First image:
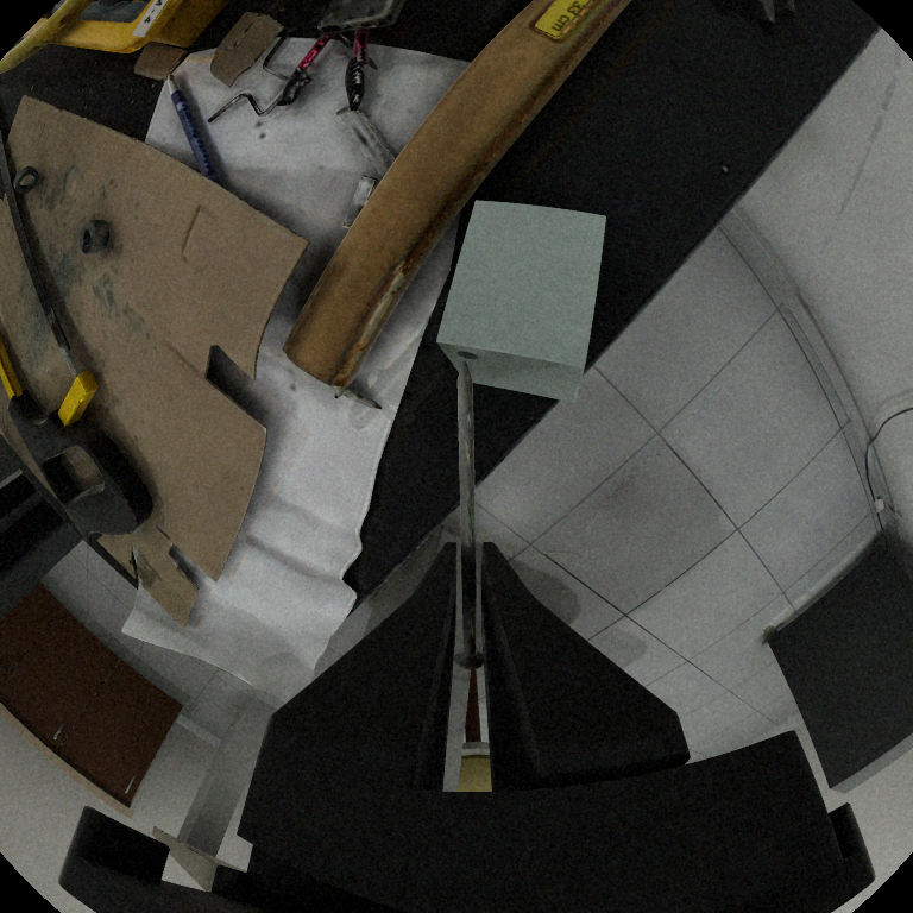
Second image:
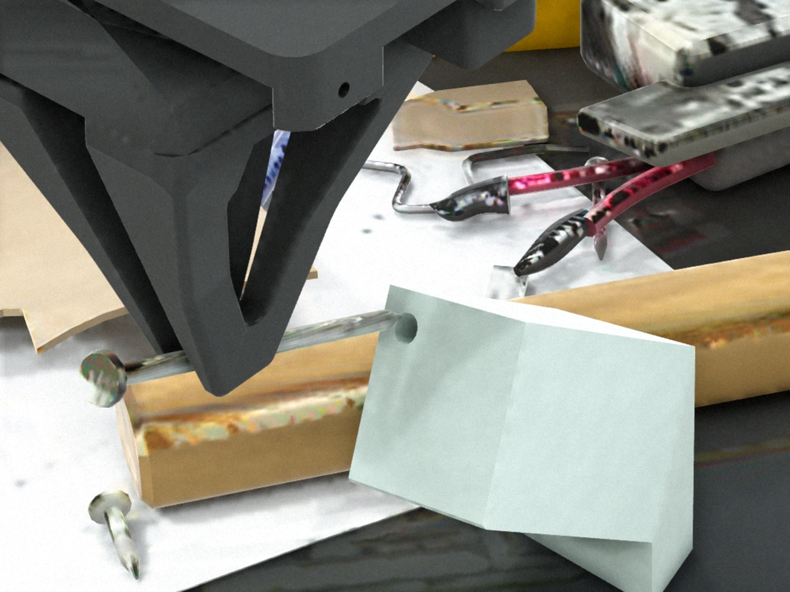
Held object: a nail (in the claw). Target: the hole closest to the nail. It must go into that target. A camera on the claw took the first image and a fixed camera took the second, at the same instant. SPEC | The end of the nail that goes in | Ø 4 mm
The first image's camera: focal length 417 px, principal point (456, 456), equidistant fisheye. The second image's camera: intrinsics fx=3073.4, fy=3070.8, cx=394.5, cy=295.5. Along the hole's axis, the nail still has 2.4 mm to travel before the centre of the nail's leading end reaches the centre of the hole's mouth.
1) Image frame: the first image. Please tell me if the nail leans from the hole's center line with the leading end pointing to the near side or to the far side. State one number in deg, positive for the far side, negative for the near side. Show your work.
If it were straight, the nail would be seen about 74° from end-on
It's seen about 82° from end-on
Its tail end leans 82 - 74 = 8° to the far side, so its leading end points to the near side
Answer: -8
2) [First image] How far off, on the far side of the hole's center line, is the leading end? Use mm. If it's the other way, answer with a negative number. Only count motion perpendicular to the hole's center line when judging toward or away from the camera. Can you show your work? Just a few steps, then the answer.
The first image: leading end at (464, 361), hole at (467, 355)
The second image: leading end at (399, 316), hole at (406, 328)
Let g be the gap along the axis, d the offset away from the first image's camera, and s the offset to the right in the first image
s ≈ -0.5 mm
In the first image it looks 1.8 mm out along the axis: 0.96 g + 0.28 d = 1.8
In the second image it looks -2.1 mm across the axis (down is positive): 0.93 d + 0.36 s = -2.1
Solving: g = 2.5 mm, d = -2.1 mm
Answer: -2.1
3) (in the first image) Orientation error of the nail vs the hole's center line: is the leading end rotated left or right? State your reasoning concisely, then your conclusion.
Leading end at (464, 361)
50 mm back along its center line: (468, 546)
If it were straight, that would be at (419, 546)
The difference has a component of 48.2 px right
At about 3.75 px/mm, that's 48.2 / 3.75 = 12.9 mm
Its tail end leans asin(12.9 / 50) = 15° that way, so its leading end points left
Answer: Left
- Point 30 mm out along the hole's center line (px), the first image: (441, 463)
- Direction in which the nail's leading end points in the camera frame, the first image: [-0.02, -1.00, -0.08]
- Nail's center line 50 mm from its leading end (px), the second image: (237, 350)
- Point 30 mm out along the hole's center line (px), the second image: (290, 312)
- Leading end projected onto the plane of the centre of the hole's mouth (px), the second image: (408, 317)
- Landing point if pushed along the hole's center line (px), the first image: (466, 352)
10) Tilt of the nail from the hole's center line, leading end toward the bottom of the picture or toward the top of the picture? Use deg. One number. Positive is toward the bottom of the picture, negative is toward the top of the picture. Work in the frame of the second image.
-12
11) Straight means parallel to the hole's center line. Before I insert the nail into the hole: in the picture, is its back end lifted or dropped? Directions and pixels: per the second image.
Dropped
